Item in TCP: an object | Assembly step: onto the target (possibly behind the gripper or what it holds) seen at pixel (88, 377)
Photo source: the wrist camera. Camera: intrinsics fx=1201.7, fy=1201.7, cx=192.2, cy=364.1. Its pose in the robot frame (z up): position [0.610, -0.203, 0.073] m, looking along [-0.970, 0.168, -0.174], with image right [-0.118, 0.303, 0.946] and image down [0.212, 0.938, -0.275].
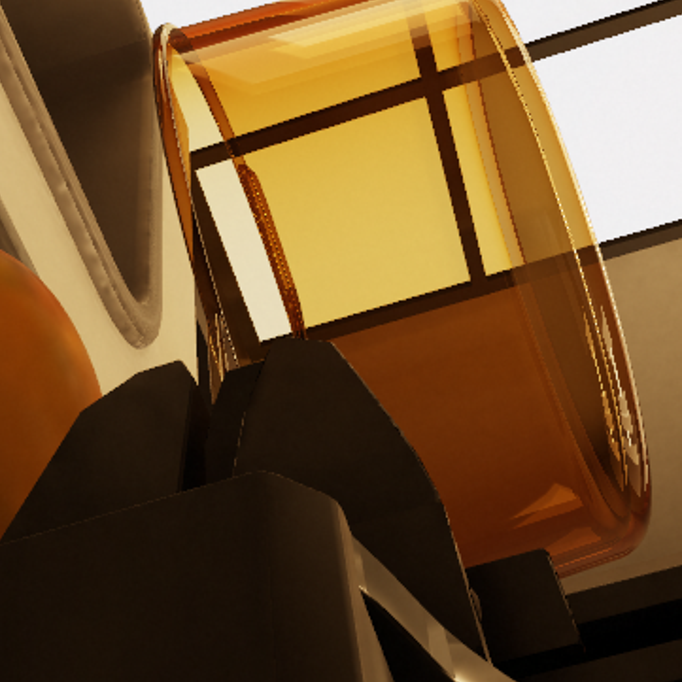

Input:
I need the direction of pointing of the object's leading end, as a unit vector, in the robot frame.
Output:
[0.00, 0.02, -1.00]
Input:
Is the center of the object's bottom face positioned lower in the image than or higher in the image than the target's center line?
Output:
Lower
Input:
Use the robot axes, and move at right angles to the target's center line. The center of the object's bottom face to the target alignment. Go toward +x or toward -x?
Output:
-x
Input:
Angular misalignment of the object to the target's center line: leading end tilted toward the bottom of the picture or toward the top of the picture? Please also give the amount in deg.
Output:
1° down
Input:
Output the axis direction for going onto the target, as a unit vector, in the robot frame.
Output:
[0.00, 0.00, -1.00]
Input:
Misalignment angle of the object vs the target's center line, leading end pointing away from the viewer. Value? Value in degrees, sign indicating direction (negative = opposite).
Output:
0
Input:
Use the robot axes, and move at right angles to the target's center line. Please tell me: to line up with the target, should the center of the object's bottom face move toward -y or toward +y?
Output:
-y
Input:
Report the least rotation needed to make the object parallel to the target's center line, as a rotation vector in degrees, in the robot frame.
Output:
[-1, 0, 0]
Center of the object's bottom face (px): (264, 340)
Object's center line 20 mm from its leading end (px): (410, 294)
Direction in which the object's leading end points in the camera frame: [-0.94, 0.29, 0.18]
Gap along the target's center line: 24.9 mm
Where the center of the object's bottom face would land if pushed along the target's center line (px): (89, 390)
